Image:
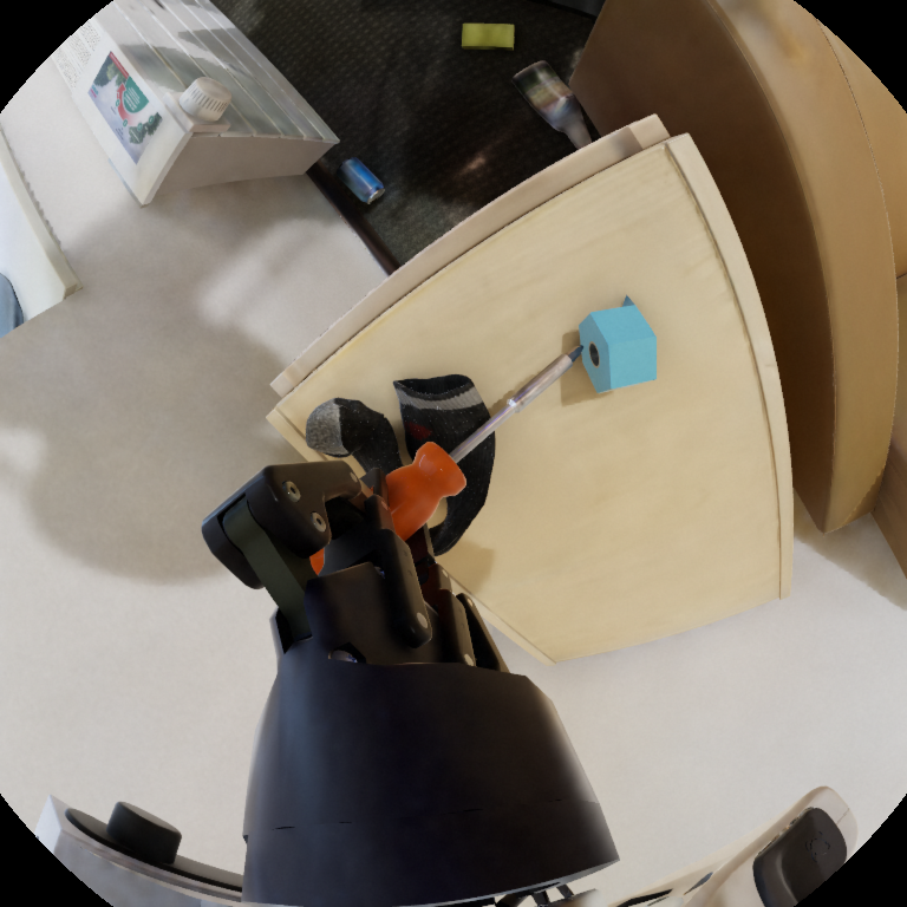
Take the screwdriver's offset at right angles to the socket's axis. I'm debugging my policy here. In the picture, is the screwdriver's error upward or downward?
Upward
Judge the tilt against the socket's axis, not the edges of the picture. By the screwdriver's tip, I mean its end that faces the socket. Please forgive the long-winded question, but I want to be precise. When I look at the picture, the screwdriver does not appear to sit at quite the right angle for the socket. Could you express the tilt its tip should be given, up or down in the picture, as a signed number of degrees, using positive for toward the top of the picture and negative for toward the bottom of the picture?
-23°
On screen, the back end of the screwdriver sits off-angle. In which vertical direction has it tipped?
Down
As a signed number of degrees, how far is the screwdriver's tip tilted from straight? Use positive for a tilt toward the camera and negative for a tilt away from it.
-21°
